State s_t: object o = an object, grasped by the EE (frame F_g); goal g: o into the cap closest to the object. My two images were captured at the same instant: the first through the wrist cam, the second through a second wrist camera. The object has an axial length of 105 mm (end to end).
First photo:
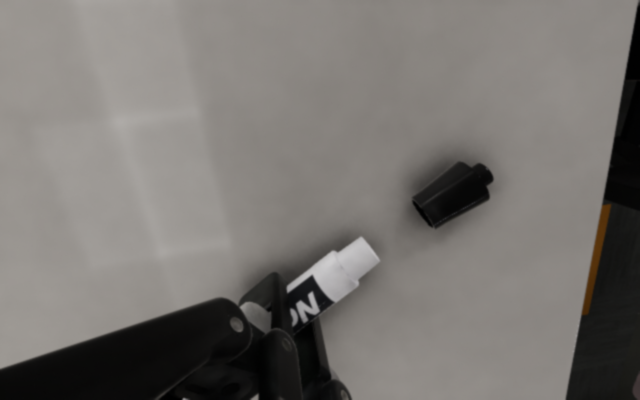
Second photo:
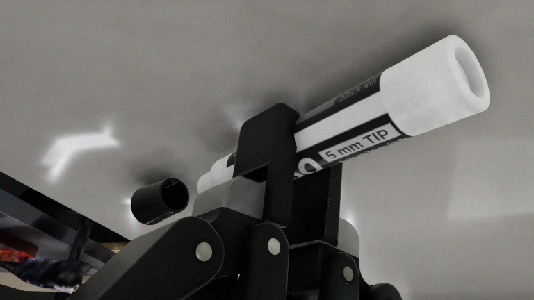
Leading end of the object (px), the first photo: [370, 248]
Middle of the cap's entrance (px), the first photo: [422, 213]
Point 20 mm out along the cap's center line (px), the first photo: [379, 242]
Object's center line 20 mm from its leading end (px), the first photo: [330, 279]
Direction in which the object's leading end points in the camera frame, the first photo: [0.78, -0.62, -0.11]
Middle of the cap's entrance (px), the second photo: [174, 194]
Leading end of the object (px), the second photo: [210, 188]
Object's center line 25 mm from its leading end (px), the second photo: [248, 171]
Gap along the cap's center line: 24.5 mm
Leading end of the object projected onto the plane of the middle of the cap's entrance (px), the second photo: [176, 201]
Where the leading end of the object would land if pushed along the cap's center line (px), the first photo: [423, 213]
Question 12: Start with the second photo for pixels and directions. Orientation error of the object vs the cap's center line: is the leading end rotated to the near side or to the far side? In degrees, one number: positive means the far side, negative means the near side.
3.4
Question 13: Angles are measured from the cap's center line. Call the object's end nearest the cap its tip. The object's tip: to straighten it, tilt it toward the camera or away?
Toward, by 3.4°.
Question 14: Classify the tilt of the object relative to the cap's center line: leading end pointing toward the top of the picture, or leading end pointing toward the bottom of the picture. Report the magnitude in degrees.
1.9 degrees down
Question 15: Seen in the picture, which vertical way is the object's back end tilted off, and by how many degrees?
Up, 1.9°
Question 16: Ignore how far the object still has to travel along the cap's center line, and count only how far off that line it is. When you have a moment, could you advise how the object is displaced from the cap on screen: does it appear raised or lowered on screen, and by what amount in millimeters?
Lowered, 2.9 mm
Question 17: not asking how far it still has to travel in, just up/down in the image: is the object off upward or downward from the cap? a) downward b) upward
a
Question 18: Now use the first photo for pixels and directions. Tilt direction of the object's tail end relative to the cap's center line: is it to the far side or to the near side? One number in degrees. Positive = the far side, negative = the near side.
1.5
